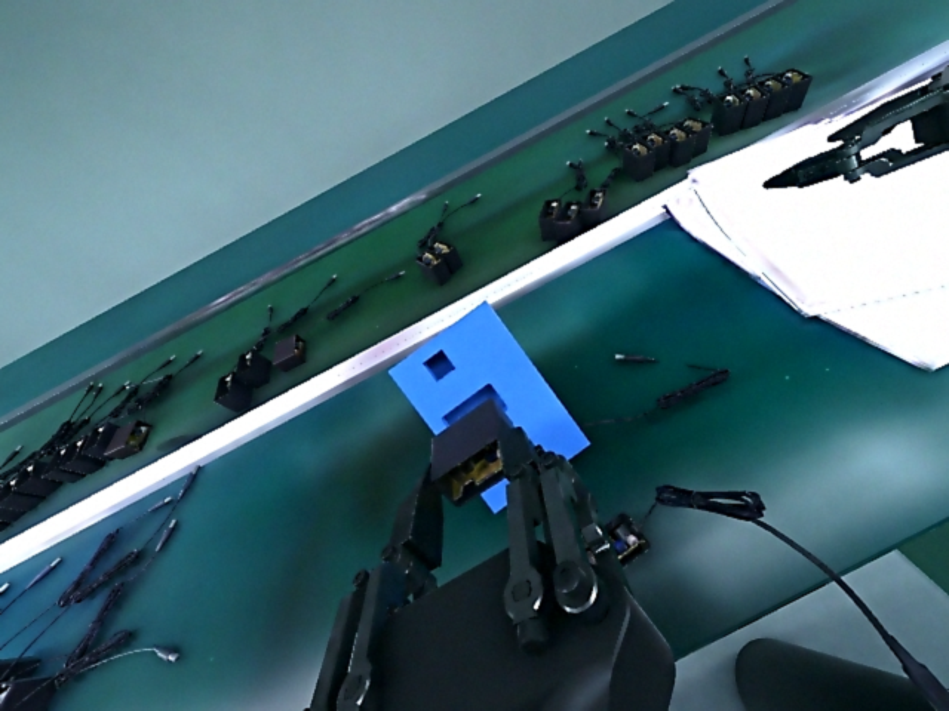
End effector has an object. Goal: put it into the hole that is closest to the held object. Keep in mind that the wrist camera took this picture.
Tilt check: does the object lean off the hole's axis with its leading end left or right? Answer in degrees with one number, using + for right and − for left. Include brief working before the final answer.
Leading end at [472, 430]
30 mm back along its center line: [477, 460]
If it were straight, that would be at [472, 444]
The difference has a component of 4.7 px right
At about 1.75 px/mm, that's 4.7 / 1.75 = 2.7 mm
Its tail end leans asin(2.7 / 30) = 5° that way, so its leading end points left
=> -5

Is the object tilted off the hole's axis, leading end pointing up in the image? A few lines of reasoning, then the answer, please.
Leading end at [472, 430]
30 mm back along its center line: [477, 460]
If it were straight, that would be at [472, 444]
The difference has a component of 17.4 px down in the image
At about 1.73 px/mm, that's 17.4 / 1.73 = 10.1 mm
Its tail end leans asin(10.1 / 30) = 20° that way, so its leading end points up in the image
=> yes

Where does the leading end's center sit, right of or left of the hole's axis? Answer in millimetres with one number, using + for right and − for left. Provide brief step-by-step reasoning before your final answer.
Leading end at [472, 430], hole at [474, 413]
Gap along the axis ≈ 54.8 mm
Pushed straight in, it lands at [471, 412]
Its miss has a component of 3.3 px left
Scale that way ≈ 1.2 px/mm
Offset = 3.3 / 1.2 = 2.8 mm
=> -2.8

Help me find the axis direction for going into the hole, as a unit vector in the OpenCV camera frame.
[-0.02, -0.04, 1.00]

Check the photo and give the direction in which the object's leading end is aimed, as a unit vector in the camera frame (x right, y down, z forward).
[-0.11, -0.37, 0.92]

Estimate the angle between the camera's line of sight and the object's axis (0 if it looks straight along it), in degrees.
36

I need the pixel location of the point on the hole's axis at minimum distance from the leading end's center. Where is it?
[476, 432]
